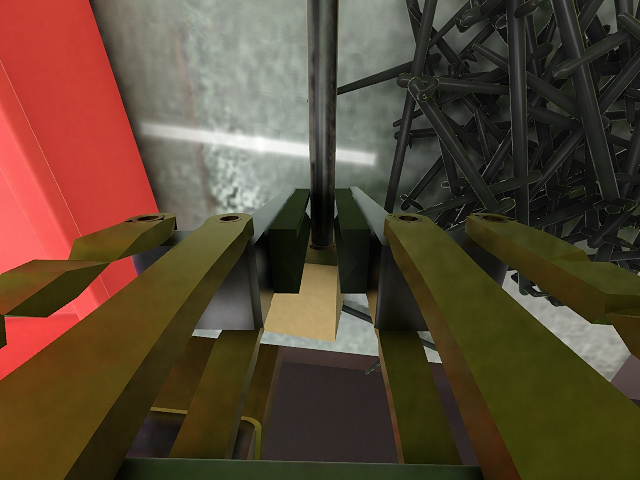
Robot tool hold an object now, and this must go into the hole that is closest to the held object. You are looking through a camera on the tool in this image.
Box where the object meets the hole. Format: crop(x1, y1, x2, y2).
crop(280, 150, 380, 250)
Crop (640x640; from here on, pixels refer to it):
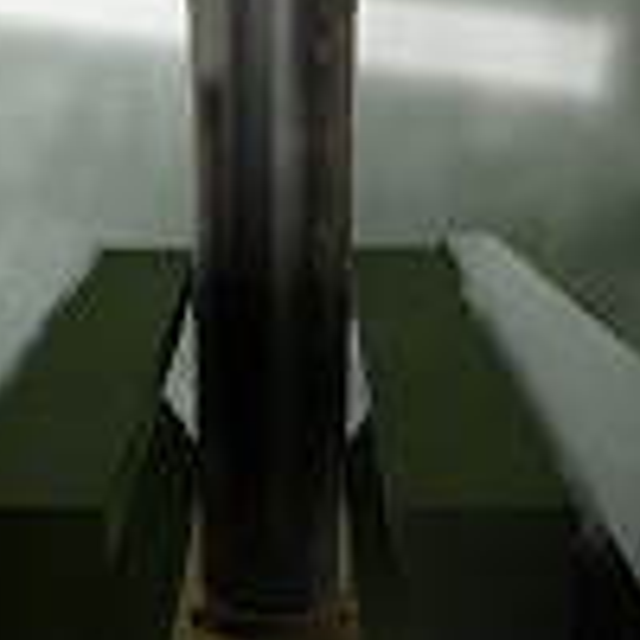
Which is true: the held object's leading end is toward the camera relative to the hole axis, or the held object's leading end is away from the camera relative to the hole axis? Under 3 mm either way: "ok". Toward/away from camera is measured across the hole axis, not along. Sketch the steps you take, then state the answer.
Leading end at (271, 602), hole at (270, 616)
Gap along the axis ≈ 2.0 mm
Pushed straight in, it lands at (271, 623)
Its miss has a component of 6.6 px toward the camera
Scale that way ≈ 4.29 px/mm
Offset = 6.6 / 4.29 = 1.5 mm
Final answer: ok
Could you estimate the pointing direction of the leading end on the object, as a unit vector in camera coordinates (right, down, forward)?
[0.00, 0.91, 0.41]
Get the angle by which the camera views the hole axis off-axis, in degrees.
68
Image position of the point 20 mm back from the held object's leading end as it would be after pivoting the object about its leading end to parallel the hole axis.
(273, 376)
